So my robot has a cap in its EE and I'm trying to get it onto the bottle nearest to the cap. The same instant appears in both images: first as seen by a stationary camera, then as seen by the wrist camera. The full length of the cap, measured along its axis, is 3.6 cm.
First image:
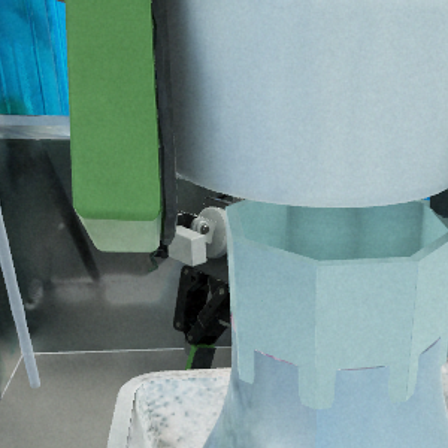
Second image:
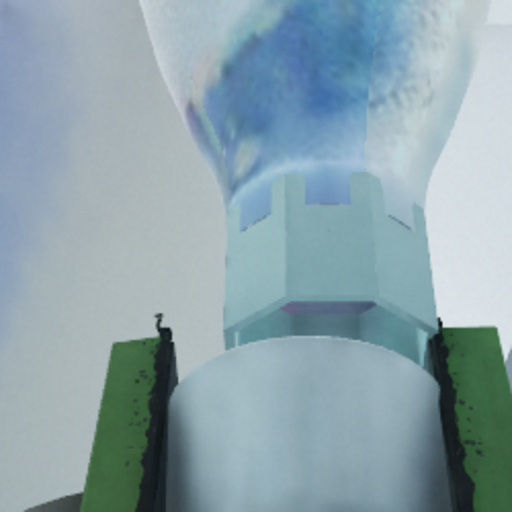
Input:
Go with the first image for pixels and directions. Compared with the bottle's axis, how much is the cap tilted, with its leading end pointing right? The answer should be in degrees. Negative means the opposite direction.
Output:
-1
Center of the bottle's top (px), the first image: (342, 218)
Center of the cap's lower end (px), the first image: (317, 163)
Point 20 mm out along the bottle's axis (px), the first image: (347, 42)
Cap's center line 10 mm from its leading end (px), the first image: (319, 73)
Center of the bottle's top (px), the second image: (329, 354)
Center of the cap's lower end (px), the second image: (306, 404)
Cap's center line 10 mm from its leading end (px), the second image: (309, 486)
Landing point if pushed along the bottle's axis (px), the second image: (305, 354)
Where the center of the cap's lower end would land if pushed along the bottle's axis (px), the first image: (316, 219)
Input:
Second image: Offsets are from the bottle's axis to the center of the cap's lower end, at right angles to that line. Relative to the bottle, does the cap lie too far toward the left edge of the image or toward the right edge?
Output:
It lies too far toward the left edge.
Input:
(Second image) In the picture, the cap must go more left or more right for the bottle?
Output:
More right
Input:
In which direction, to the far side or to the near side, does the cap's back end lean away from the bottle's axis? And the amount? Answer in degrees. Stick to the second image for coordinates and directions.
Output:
0 degrees
